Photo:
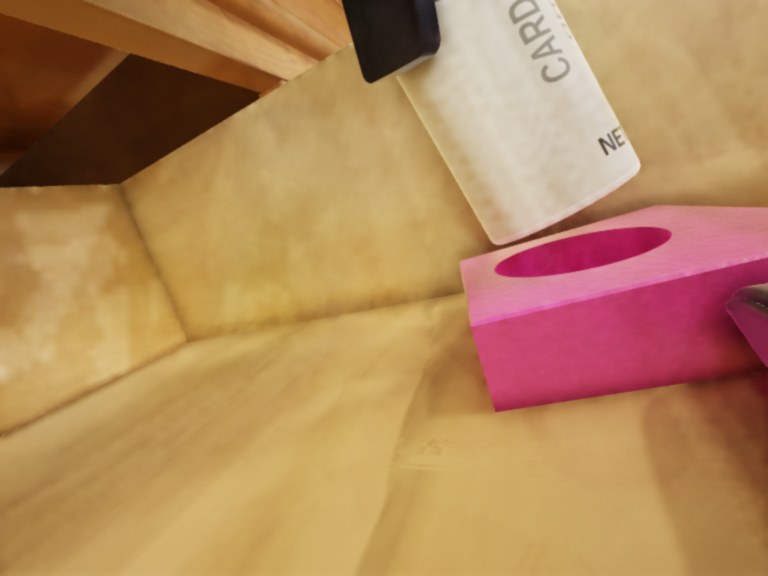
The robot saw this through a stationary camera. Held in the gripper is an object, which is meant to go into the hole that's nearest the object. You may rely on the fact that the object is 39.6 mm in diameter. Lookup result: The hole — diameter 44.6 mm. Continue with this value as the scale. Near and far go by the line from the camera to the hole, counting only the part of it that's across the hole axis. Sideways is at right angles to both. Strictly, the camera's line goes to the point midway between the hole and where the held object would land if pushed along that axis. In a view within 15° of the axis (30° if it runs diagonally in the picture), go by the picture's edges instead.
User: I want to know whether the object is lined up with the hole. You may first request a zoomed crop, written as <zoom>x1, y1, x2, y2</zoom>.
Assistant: <zoom>378, 0, 768, 390</zoom>
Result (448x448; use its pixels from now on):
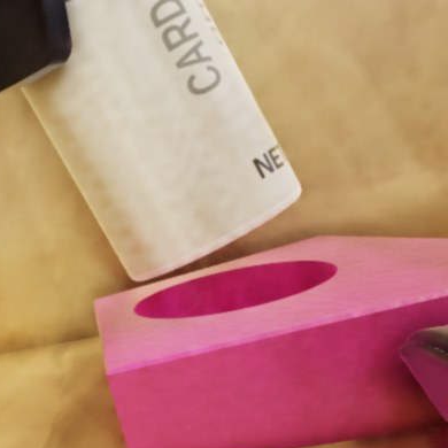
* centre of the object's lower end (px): (208, 241)
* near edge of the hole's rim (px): (228, 311)
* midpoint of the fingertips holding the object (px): (91, 71)
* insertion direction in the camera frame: [0.31, 0.93, 0.18]
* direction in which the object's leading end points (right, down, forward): [0.52, 0.85, 0.07]
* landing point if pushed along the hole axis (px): (220, 291)
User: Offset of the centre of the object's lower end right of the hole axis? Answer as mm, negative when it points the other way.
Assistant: -0.8
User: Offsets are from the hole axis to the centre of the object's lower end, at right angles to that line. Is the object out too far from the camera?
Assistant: No
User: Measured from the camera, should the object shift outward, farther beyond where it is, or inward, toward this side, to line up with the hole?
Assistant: Outward
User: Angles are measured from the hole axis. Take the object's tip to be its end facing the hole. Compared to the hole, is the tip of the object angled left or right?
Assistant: Right.
